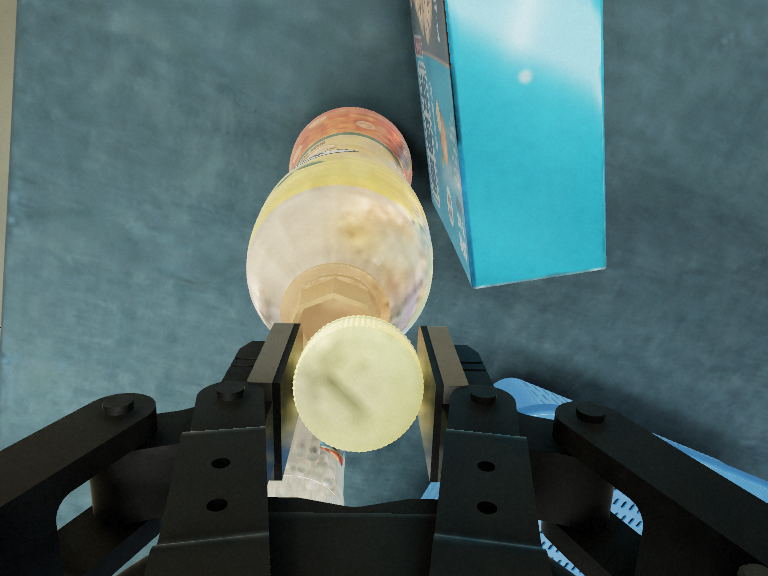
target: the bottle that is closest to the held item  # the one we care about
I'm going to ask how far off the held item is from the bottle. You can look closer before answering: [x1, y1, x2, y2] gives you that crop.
[190, 210, 470, 490]
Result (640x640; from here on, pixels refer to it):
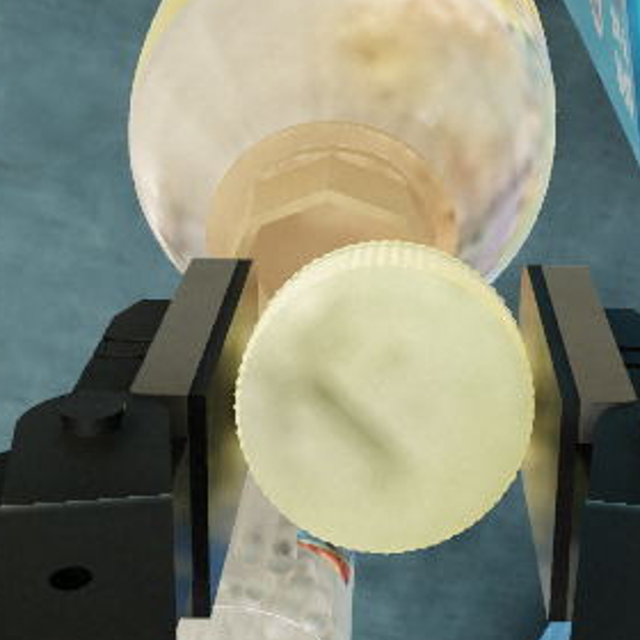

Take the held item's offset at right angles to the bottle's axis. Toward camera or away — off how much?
1.7 mm away from the camera.

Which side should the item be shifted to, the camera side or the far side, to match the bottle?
The camera side, 1.7 mm.

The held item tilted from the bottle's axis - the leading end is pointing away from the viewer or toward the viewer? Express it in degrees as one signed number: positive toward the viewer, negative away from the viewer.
-20
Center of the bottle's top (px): (329,286)
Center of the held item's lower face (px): (387,380)
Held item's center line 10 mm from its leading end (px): (387,401)
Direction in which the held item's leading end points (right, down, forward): [-0.04, -0.07, 1.00]
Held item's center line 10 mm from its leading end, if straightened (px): (388,433)
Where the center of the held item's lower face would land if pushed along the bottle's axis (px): (385,300)
